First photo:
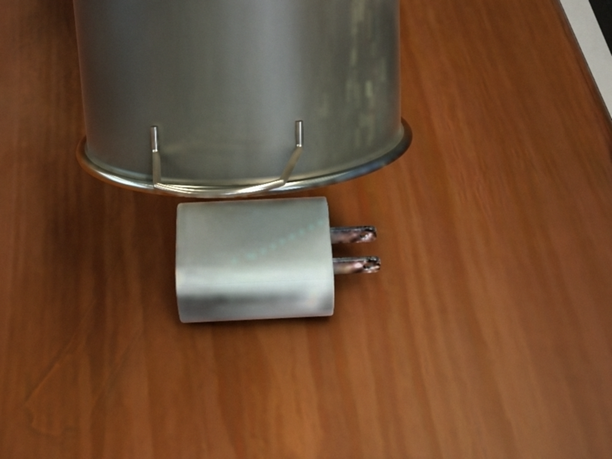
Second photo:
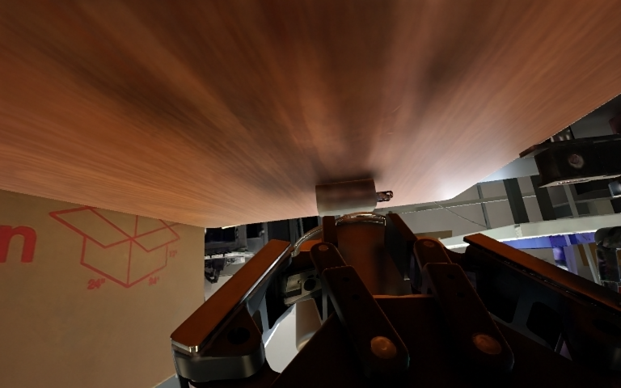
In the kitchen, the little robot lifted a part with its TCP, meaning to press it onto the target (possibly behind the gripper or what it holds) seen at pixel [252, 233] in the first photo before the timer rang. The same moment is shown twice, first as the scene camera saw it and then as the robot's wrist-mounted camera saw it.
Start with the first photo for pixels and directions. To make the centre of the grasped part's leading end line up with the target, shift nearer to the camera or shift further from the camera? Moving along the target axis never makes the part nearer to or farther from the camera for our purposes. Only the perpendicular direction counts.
Nearer
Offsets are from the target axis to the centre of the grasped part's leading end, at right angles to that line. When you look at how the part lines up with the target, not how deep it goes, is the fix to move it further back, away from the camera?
No
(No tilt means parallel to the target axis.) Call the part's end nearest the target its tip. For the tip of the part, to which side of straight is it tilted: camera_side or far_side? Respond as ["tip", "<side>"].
["tip", "camera_side"]
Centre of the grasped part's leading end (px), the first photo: [245, 143]
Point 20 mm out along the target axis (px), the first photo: [249, 188]
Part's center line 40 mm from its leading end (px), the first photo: [237, 4]
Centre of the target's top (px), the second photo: [346, 212]
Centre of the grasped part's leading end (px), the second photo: [351, 253]
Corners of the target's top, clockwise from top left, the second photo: [317, 212], [377, 205], [372, 212], [319, 217]
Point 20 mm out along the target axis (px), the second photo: [349, 235]
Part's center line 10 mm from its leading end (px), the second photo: [353, 264]
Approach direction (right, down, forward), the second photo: [-0.09, -0.97, 0.24]
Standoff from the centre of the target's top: 34.1 mm
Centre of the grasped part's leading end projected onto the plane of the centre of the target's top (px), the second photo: [346, 211]
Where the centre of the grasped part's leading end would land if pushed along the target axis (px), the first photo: [251, 222]
